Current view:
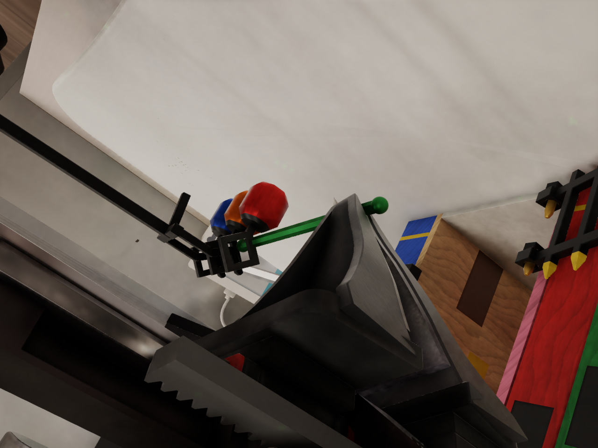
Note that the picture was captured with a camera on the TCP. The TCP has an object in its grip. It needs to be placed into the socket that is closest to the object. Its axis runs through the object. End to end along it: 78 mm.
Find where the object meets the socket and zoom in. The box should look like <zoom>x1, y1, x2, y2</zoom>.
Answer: <zoom>180, 200, 280, 300</zoom>
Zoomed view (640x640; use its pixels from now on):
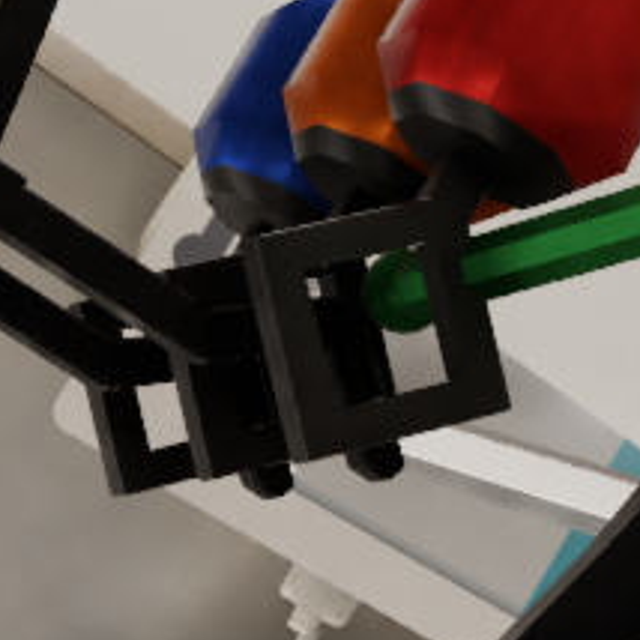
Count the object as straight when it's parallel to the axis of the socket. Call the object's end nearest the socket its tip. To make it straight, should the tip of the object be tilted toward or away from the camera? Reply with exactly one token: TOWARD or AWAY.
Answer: AWAY
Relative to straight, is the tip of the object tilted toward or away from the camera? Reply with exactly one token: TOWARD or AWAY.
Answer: TOWARD
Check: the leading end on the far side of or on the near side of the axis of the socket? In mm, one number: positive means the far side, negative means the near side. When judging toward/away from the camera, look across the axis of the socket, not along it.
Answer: +4.9
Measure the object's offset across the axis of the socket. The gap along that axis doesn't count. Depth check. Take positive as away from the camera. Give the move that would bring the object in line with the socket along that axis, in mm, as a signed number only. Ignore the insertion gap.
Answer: -4.9
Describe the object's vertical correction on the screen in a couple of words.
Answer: Move it down
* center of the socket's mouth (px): (287, 350)
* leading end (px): (380, 298)
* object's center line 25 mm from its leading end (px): (623, 226)
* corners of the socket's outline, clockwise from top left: (211, 299), (332, 272), (361, 401), (240, 430)
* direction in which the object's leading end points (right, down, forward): [-0.65, 0.20, 0.74]
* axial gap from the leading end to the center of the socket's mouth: 5.5 mm
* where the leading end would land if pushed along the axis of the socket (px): (349, 307)
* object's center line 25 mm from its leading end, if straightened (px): (541, 251)
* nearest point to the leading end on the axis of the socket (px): (317, 342)
